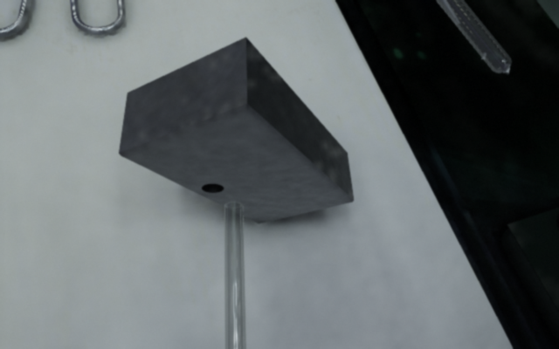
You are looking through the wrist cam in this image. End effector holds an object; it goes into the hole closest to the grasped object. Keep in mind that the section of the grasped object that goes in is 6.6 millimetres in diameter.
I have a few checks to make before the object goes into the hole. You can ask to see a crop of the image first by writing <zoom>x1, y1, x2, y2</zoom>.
<zoom>140, 130, 290, 280</zoom>
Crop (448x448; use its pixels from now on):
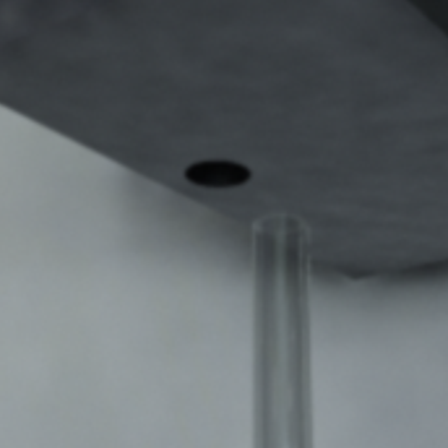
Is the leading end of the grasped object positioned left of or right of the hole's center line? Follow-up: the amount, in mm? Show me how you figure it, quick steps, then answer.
Leading end at (280, 223), hole at (218, 174)
Gap along the axis ≈ 7.8 mm
Pushed straight in, it lands at (280, 164)
Its miss has a component of 61.9 px right
Scale that way ≈ 8.16 px/mm
Offset = 61.9 / 8.16 = 7.6 mm
Answer: Right, 7.6 mm
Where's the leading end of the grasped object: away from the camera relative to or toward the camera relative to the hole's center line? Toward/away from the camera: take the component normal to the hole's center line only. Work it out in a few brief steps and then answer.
Leading end at (280, 223), hole at (218, 174)
Gap along the axis ≈ 7.8 mm
Pushed straight in, it lands at (280, 164)
Its miss has a component of 10.4 px toward the camera
Scale that way ≈ 3.31 px/mm
Offset = 10.4 / 3.31 = 3.1 mm
Answer: Toward
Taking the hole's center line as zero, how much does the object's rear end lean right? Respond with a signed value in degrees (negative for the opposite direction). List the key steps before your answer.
Leading end at (280, 223)
20 mm back along its center line: (282, 389)
If it were straight, that would be at (280, 389)
The difference has a component of 2.3 px right
At about 8.91 px/mm, that's 2.3 / 8.91 = 0.3 mm
Its rear end leans asin(0.3 / 20) = 1° that way, so its leading end points left
Answer: 1
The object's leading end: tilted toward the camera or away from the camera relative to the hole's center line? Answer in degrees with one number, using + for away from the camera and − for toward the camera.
0
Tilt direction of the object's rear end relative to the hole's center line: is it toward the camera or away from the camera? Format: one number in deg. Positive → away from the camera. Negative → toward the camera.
0
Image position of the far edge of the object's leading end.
(279, 233)
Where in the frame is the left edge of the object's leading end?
(252, 224)
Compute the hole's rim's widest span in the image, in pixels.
67 px
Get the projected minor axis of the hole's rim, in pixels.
27 px
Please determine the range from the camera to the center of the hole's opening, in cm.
15.1 cm
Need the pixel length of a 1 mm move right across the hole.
8.1
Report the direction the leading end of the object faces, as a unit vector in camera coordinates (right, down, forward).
[-0.06, -0.90, 0.43]
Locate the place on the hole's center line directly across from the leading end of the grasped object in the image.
(216, 233)
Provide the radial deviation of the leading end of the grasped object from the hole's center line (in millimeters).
8.2 mm
